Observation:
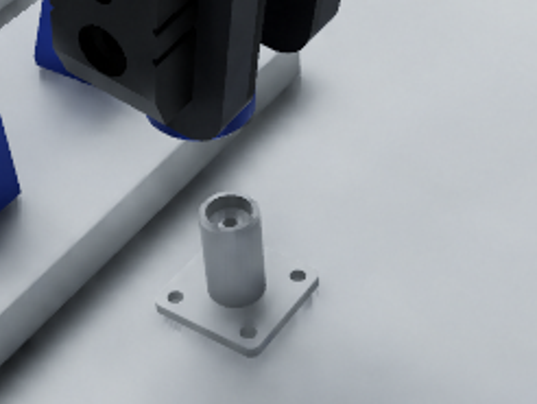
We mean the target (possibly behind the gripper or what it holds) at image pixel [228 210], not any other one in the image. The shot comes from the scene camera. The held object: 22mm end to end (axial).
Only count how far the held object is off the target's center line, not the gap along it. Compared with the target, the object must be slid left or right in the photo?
Right
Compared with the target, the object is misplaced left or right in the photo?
Left
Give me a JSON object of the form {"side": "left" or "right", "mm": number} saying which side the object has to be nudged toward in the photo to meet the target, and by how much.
{"side": "right", "mm": 2.3}
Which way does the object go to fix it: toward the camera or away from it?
Toward the camera, 6.4 mm.
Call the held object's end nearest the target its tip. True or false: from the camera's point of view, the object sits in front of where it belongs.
False
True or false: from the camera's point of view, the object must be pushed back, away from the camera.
False
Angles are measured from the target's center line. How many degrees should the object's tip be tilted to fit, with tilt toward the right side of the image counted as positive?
3°
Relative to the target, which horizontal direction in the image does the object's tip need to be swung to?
Right
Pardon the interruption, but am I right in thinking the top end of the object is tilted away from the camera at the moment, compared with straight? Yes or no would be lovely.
No
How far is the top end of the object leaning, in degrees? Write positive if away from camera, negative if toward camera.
-4°
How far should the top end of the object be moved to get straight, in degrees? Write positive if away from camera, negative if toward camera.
+4°
